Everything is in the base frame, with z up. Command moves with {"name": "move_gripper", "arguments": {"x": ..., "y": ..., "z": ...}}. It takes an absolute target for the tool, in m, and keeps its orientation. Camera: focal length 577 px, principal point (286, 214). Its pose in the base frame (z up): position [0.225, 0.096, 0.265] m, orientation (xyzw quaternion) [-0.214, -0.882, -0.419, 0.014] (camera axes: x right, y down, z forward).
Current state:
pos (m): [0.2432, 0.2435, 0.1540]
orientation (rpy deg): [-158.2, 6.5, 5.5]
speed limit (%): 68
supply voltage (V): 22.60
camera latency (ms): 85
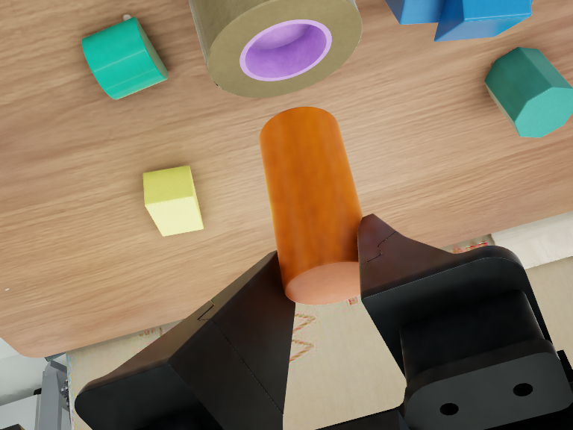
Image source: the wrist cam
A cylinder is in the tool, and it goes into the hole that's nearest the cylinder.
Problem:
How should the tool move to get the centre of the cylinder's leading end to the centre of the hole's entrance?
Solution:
{"name": "move_gripper", "arguments": {"x": 0.2370, "y": 0.2390, "z": 0.1121}}
